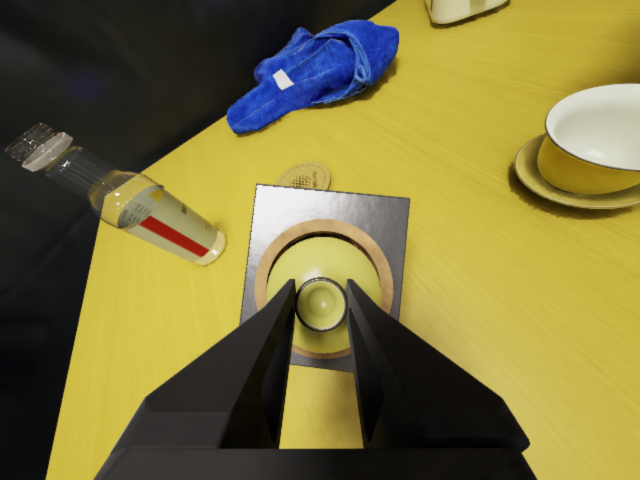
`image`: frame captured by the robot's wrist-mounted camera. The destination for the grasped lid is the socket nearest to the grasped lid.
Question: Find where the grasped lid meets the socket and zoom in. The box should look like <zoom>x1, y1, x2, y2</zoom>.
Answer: <zoom>220, 180, 440, 400</zoom>
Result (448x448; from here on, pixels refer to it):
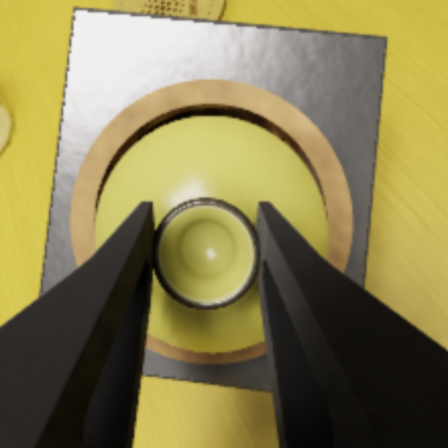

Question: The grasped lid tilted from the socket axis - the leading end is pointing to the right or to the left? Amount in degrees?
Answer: 1° right

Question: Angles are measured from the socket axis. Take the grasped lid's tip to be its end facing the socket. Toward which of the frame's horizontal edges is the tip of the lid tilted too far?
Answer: Toward the bottom edge

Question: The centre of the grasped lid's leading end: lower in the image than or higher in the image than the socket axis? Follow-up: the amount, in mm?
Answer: 3 mm lower

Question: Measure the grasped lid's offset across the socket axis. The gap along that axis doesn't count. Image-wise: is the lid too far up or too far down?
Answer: Too far down
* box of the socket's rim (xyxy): [95, 104, 326, 337]
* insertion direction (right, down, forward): [0.04, 0.04, 1.00]
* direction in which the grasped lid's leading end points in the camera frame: [0.05, 0.07, 1.00]

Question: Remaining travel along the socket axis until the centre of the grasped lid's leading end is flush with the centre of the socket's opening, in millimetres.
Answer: Hard to tell when looking along the axis: probably 0 to 8 mm. A side view would settle it.
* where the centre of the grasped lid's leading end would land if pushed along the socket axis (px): (210, 230)
